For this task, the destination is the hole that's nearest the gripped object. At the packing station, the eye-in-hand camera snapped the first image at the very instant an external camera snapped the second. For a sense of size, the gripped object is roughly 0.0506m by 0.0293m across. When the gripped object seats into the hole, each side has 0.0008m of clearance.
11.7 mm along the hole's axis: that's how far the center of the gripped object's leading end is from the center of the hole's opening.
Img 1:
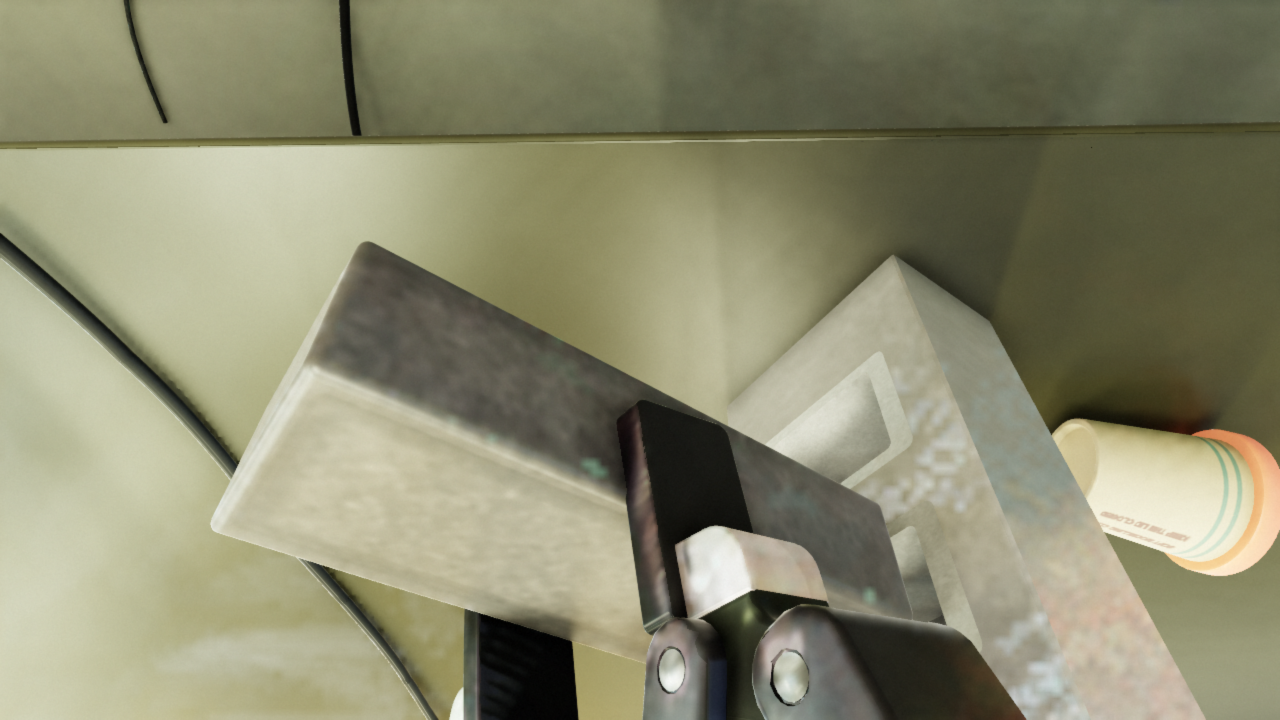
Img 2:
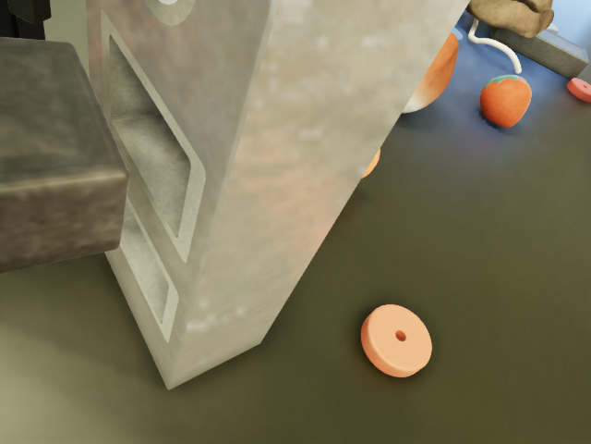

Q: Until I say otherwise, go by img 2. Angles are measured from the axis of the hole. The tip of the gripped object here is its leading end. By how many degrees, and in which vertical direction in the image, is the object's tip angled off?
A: 6° down
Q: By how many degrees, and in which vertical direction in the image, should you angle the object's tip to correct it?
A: 6° up
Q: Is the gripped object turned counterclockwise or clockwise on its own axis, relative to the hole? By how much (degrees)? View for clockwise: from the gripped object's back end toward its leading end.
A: clockwise, 1°
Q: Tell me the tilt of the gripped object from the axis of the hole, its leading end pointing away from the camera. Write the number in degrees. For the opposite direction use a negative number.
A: 1
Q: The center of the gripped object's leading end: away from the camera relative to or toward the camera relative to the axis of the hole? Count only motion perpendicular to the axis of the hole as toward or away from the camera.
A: away
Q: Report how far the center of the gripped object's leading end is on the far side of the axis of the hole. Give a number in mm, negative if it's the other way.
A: 2.1
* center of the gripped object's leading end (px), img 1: (814, 602)
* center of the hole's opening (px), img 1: (848, 626)
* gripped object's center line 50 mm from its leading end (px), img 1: (647, 534)
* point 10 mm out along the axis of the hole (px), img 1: (817, 613)
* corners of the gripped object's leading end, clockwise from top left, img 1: (737, 586), (882, 501), (919, 623), (750, 698)
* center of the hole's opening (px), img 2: (143, 136)
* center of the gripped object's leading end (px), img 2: (97, 144)
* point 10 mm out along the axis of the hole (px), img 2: (106, 142)
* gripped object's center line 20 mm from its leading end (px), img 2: (8, 150)
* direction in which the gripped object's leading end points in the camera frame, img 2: [0.79, -0.17, 0.59]
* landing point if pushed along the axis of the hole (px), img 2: (141, 137)
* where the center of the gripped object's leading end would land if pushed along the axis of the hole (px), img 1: (850, 618)
